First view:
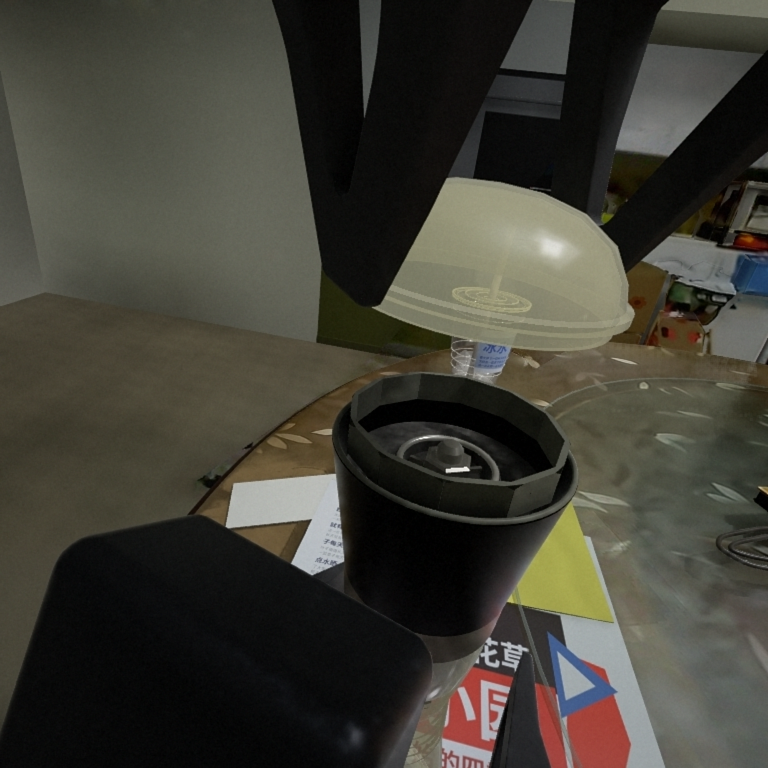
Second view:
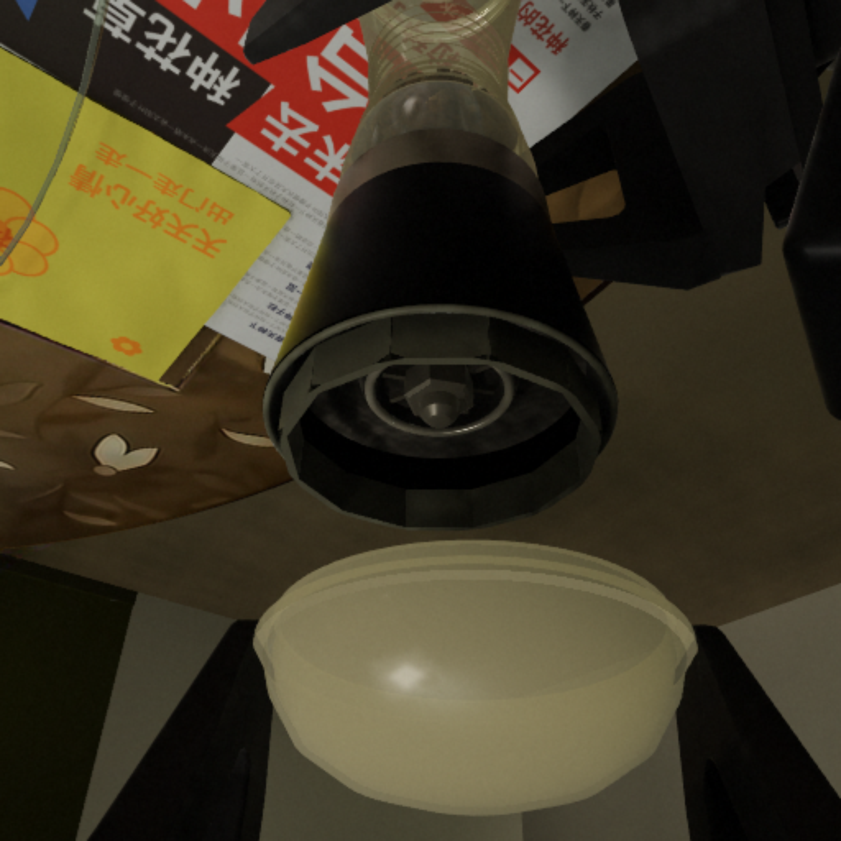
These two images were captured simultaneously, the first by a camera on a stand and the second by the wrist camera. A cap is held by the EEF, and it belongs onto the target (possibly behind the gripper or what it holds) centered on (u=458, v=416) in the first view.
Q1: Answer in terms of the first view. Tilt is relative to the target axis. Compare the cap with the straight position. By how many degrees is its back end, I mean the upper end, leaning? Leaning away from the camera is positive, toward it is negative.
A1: -1.6°

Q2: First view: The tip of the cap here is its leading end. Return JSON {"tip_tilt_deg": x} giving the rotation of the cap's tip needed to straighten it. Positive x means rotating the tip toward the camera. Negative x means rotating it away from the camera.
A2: {"tip_tilt_deg": 1.6}

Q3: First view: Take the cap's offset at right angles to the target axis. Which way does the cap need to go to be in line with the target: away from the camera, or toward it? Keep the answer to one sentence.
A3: It needs to go away from the camera.

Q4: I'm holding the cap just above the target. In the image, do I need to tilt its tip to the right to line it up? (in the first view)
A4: Yes

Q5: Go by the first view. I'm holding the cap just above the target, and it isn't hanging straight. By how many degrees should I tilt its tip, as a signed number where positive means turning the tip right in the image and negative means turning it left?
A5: 2.7°

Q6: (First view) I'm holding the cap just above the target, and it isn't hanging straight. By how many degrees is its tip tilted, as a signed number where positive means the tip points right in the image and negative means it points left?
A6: -2.7°

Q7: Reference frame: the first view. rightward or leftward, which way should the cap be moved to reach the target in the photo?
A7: rightward

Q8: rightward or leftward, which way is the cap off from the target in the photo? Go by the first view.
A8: leftward

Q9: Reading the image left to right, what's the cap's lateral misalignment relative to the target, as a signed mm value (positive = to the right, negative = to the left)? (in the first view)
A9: -2.6 mm
